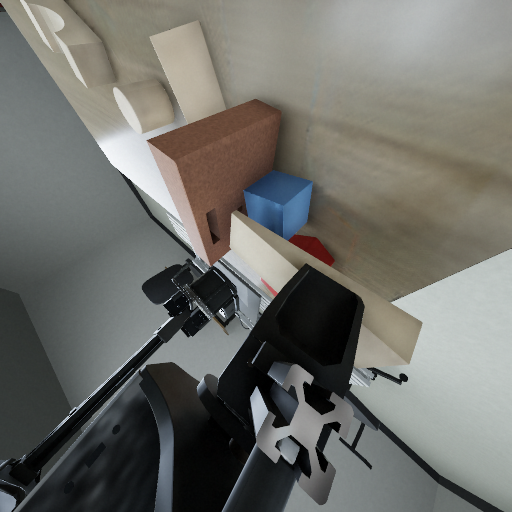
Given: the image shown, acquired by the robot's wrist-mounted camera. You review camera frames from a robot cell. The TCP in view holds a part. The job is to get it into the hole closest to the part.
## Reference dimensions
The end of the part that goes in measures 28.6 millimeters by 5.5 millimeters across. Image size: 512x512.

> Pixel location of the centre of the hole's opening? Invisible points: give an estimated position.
[214, 228]
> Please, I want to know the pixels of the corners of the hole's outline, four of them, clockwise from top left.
[205, 213], [215, 207], [220, 239], [213, 245]
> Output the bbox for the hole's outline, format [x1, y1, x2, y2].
[205, 207, 220, 245]
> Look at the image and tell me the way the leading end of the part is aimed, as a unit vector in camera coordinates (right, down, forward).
[-0.76, -0.60, 0.27]
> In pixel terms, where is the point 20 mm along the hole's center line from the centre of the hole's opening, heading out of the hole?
[237, 248]
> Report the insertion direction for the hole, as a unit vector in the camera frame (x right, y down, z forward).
[-0.74, -0.61, 0.28]
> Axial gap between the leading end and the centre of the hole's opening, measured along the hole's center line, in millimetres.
11.3 mm
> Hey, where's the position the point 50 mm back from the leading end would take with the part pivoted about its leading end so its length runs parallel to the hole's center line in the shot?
[304, 287]
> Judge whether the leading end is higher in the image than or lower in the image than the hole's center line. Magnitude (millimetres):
Higher, 5.8 mm
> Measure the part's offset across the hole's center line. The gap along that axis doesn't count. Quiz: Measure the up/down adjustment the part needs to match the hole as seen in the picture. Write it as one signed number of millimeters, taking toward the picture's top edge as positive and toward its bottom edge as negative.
-5.8 mm
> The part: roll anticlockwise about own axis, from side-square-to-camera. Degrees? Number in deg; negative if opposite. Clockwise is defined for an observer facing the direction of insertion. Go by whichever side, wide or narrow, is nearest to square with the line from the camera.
-35
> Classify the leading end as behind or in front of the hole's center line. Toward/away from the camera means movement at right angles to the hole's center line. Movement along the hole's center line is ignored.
In front
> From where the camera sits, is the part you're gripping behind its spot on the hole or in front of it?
In front
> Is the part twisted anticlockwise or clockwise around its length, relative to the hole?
Clockwise
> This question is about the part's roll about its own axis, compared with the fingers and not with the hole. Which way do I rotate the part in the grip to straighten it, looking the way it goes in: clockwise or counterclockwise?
counterclockwise
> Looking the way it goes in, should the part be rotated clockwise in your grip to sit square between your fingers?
No
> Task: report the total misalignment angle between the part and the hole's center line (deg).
1°
